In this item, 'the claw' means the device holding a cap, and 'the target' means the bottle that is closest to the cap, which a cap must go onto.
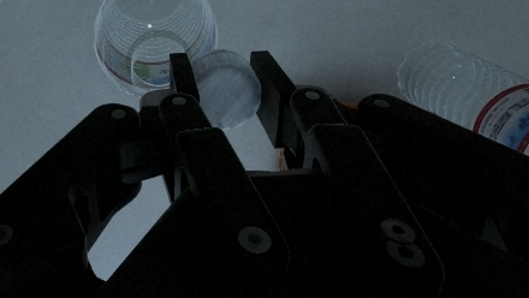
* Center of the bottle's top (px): (159, 63)
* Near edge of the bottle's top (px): (149, 32)
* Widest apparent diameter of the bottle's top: 68 px
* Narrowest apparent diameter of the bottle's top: 62 px
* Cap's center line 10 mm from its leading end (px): (223, 92)
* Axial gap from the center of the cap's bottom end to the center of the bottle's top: 18.4 mm
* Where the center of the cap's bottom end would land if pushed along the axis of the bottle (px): (211, 64)
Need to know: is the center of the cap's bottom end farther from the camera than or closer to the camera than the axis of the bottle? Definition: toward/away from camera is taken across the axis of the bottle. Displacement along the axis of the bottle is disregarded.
Farther
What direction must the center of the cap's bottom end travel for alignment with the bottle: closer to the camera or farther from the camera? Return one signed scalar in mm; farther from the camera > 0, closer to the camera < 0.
-7.5
